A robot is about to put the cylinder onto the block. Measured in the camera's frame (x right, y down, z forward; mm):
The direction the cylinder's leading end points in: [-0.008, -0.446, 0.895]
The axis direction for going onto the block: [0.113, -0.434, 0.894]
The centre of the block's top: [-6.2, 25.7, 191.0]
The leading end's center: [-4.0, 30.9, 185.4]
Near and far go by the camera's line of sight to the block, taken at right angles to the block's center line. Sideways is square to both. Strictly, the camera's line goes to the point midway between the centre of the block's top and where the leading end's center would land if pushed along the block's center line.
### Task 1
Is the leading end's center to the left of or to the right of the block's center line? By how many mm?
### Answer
3 mm right

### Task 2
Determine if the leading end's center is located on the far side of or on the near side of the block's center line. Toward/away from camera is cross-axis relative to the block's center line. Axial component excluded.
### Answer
Far side

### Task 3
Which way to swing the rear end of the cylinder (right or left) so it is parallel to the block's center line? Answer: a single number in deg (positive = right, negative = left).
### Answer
-7.0
